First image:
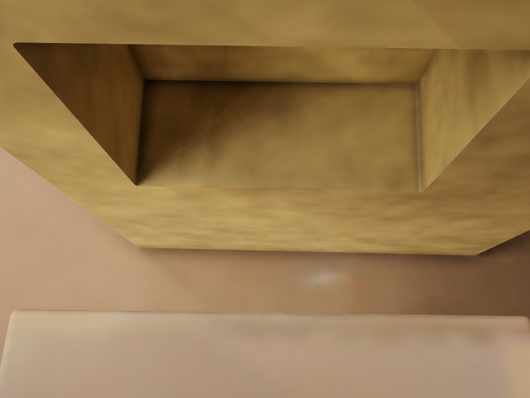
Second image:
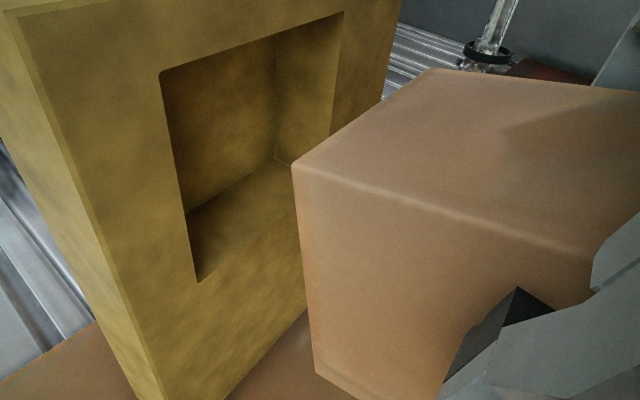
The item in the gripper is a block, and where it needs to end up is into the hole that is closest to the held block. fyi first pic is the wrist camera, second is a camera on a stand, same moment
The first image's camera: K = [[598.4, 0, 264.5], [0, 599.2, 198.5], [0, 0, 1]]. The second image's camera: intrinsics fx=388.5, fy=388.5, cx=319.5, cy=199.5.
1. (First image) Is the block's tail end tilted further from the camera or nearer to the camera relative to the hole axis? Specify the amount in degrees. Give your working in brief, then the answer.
If it were straight, the block would be seen about 91° from end-on
It's seen about 80° from end-on
Its tail end leans 91 - 80 = 11° nearer to the camera, so its leading end points further from the camera
=> Nearer, 11°
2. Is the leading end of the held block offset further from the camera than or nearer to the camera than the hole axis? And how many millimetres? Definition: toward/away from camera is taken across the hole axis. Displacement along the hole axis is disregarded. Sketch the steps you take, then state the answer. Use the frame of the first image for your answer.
The first image: leading end at (270, 359), hole at (278, 139)
The second image: leading end at (372, 215), hole at (270, 148)
Let g be the gap along the axis, d the offset away from the first image's camera, and s the offset to the right in the first image
s ≈ -0.5 mm
In the first image it looks 34.1 mm out along the axis: 0.94 g + 0.34 d = 34.1
In the second image it looks 3.3 mm across the axis (down is positive): 0.75 d - 0.66 s = 3.3
Solving: g = 34.8 mm, d = 4.0 mm
=> Further, 4.0 mm
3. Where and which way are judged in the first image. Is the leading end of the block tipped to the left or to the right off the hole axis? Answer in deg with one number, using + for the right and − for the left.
-1
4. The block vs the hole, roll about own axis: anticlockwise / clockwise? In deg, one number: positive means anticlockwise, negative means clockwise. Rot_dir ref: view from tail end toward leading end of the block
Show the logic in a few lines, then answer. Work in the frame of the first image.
Across its leading end, its midline runs from (84, 356) to (458, 361)
Matched to the hole, that would run from (84, 356) to (458, 361)
So it's rolled about 0°
=> 0
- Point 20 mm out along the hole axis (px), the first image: (275, 261)
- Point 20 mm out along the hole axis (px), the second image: (328, 178)
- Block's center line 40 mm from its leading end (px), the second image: (547, 276)
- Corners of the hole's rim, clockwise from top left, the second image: (157, 72), (344, 10), (322, 183), (197, 284)
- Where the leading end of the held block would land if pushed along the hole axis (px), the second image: (269, 160)
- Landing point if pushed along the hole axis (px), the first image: (275, 147)
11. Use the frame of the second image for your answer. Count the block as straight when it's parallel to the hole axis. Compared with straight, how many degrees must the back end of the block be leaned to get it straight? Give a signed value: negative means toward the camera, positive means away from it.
+7°
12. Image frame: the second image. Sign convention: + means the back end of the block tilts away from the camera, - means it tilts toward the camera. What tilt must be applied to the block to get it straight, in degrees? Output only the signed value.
+7
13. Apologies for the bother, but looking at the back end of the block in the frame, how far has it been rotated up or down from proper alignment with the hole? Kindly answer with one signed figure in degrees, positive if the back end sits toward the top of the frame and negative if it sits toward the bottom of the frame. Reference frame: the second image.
+9°
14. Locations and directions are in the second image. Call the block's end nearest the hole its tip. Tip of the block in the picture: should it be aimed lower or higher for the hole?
higher
